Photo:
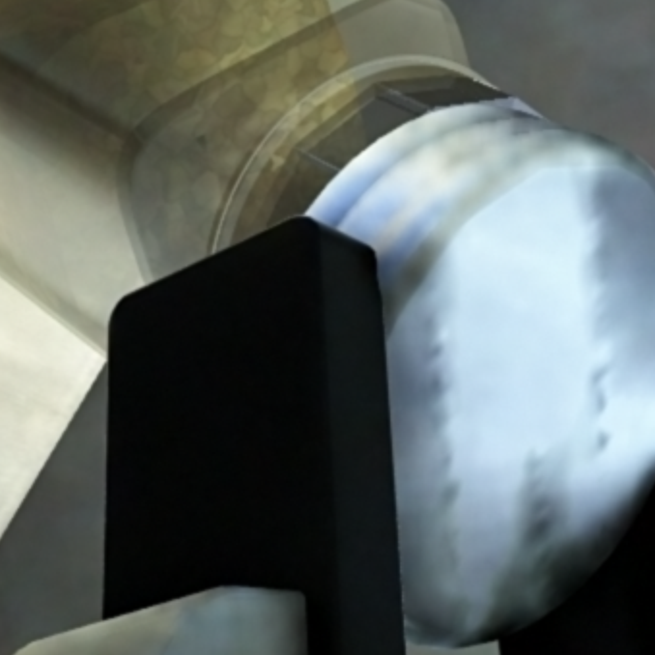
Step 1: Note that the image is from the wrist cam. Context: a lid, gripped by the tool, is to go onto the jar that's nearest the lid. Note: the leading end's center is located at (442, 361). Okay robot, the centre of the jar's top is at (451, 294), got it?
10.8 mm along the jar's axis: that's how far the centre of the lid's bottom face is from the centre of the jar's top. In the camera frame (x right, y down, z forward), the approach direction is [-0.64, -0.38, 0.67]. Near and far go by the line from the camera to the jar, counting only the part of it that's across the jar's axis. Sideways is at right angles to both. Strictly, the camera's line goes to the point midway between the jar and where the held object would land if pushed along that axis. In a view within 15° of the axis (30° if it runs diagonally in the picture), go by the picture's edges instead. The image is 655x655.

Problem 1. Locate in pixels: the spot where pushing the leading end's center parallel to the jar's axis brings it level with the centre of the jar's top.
(364, 314)
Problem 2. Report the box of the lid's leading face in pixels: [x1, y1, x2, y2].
[232, 103, 611, 602]
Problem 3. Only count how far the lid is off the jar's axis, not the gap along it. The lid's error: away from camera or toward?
Toward the camera.
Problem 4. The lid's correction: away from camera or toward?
Away from the camera.
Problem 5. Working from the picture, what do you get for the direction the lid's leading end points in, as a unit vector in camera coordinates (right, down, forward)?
[-0.68, -0.29, 0.67]
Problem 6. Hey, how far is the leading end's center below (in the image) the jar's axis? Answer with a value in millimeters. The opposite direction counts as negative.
5.6
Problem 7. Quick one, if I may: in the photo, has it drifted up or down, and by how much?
Down, 5.6 mm
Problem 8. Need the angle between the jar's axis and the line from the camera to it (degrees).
48
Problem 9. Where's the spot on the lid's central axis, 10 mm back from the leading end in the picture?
(527, 400)
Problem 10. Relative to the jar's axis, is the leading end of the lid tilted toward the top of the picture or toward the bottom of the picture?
Down
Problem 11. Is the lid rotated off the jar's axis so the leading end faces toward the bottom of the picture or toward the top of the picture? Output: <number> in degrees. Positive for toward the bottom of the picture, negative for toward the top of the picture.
5
